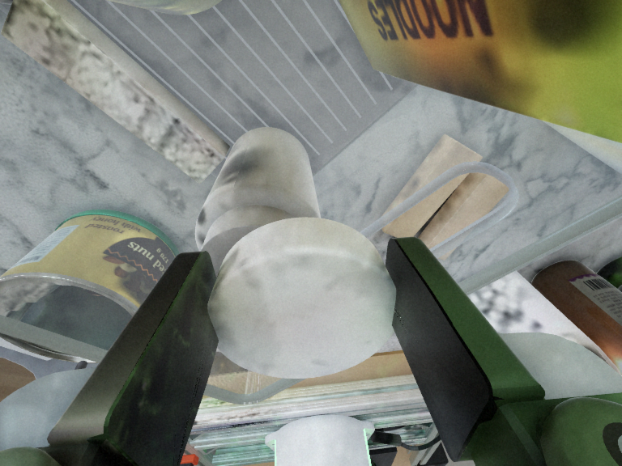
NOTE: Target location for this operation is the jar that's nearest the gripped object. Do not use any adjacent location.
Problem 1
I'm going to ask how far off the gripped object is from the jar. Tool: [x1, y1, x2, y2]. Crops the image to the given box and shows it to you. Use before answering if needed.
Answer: [130, 50, 490, 410]
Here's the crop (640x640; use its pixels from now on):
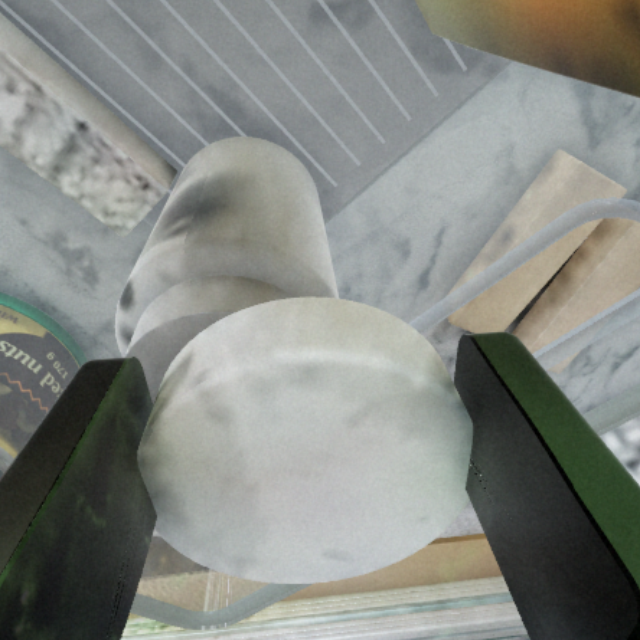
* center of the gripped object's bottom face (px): (307, 422)
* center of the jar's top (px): (226, 395)
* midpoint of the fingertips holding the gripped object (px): (307, 392)
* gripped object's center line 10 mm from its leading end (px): (310, 471)
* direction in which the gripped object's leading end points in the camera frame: [-0.07, -0.53, 0.85]
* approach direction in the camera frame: [-0.08, -0.59, 0.80]
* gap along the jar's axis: 16 mm
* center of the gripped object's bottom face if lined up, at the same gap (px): (218, 463)
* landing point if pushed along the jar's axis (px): (302, 356)
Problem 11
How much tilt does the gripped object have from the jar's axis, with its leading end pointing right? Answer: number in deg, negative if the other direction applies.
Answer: 1
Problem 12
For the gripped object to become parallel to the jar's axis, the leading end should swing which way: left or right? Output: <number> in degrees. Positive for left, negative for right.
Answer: 1
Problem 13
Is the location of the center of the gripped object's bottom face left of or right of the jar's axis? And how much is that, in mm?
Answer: 14 mm right
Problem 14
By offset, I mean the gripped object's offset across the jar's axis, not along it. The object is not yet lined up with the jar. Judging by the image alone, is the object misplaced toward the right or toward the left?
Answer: Toward the right
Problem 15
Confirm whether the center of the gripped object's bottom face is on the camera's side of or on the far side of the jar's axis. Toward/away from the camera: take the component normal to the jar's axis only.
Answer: camera's side
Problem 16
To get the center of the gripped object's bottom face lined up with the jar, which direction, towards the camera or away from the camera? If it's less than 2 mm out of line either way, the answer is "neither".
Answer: away
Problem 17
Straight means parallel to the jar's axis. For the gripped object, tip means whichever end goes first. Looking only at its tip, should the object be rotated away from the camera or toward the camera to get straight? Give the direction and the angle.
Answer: Toward the camera, 4°
